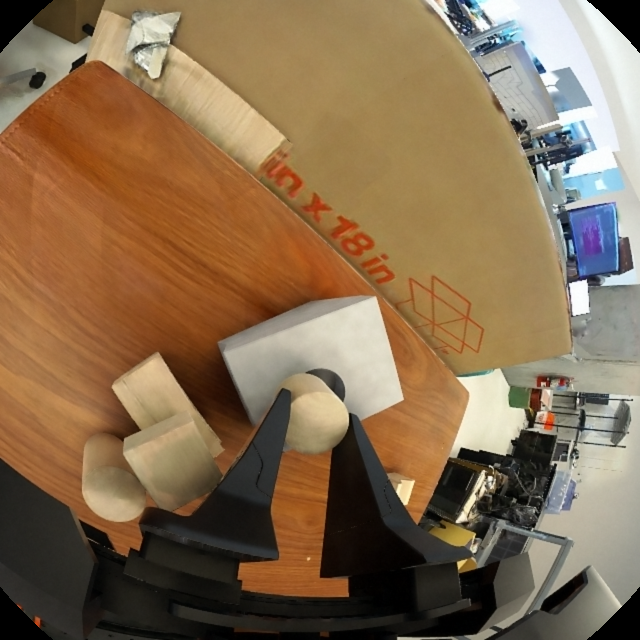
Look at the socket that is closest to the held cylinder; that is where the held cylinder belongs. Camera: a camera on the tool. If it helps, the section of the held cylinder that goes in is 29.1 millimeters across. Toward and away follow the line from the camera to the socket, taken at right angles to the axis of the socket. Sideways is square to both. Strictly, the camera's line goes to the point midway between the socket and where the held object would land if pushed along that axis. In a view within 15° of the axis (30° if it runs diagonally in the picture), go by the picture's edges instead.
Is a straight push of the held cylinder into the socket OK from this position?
Not yet. Shift the held cylinder 9.1 mm to the right and 5.7 mm away from the viewer. Then slide it straight in.

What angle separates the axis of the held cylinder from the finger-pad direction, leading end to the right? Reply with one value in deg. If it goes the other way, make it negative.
+0.1

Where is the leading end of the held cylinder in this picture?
(301, 400)

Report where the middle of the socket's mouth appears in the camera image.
(318, 395)

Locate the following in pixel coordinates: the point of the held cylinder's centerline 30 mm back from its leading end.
(316, 424)

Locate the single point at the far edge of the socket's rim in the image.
(331, 415)

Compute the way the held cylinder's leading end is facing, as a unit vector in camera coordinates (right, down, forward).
[-0.26, -0.07, 0.96]

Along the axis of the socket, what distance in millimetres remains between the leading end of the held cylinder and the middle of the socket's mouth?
8.1 mm

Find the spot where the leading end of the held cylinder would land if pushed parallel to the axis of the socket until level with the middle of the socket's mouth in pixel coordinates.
(299, 395)

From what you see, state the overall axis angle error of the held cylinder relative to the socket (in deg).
1.7°
